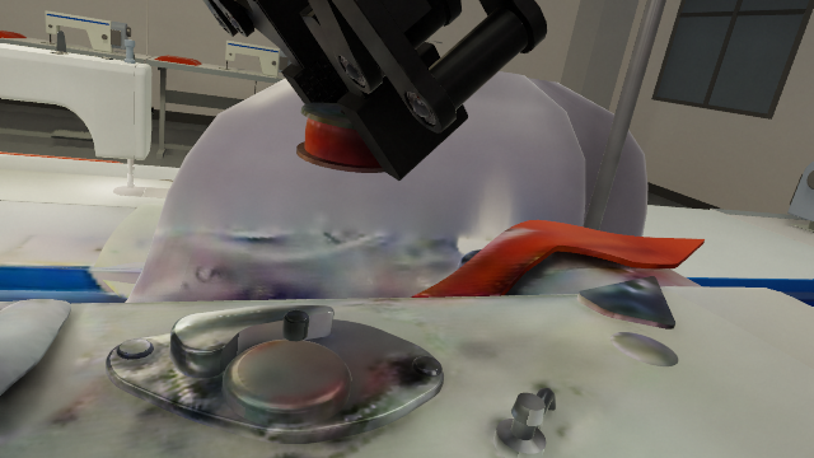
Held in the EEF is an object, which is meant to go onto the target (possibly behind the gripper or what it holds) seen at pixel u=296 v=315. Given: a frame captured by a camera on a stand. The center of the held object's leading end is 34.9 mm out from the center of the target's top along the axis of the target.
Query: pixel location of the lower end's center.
x=348, y=157

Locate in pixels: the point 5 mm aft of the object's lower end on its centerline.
x=350, y=133

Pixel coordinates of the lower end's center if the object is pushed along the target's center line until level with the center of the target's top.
x=329, y=306

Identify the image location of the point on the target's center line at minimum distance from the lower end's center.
x=313, y=157

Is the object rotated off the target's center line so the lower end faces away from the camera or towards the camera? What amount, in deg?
4° away

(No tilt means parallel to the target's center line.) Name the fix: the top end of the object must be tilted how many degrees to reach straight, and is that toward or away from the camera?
4 degrees away from the camera

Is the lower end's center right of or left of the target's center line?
Right

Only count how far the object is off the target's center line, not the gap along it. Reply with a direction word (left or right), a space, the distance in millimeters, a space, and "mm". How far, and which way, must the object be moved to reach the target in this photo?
left 6.9 mm

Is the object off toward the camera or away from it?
away

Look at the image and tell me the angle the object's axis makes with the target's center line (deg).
5
